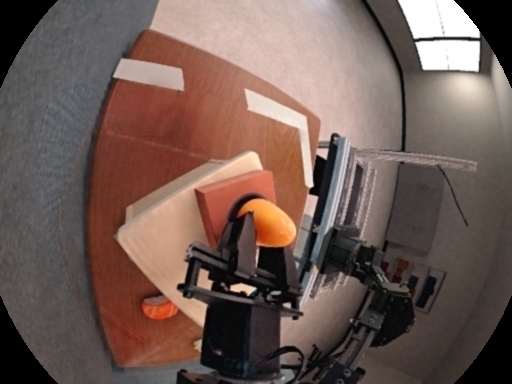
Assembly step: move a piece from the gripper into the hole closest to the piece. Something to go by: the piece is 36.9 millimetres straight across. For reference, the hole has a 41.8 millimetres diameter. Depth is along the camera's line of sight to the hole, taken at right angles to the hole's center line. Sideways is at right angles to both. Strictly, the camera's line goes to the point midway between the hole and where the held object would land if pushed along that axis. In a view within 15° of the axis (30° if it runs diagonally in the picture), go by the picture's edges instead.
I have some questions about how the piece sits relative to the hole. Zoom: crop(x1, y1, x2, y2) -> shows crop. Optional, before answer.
crop(190, 130, 320, 260)
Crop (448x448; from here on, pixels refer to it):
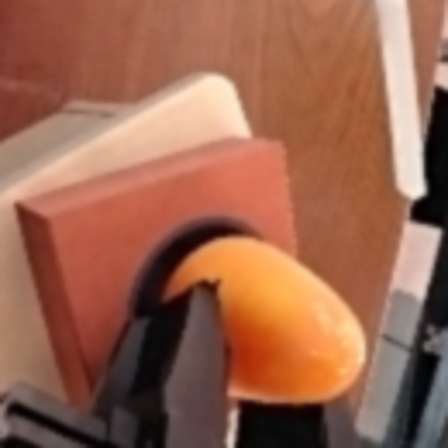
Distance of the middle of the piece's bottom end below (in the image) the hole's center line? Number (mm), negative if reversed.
-1.1
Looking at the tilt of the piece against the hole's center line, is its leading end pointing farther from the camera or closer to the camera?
Farther
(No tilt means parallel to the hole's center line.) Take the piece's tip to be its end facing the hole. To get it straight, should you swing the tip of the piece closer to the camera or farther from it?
closer
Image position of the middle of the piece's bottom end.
(227, 311)
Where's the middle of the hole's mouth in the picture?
(208, 307)
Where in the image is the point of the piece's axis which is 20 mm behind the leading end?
(273, 332)
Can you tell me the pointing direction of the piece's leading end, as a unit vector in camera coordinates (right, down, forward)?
[-0.49, -0.09, 0.87]
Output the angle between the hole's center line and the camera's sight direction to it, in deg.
39.5
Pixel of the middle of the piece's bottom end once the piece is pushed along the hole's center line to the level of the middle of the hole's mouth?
(212, 304)
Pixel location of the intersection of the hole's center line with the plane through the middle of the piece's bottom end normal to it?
(223, 315)
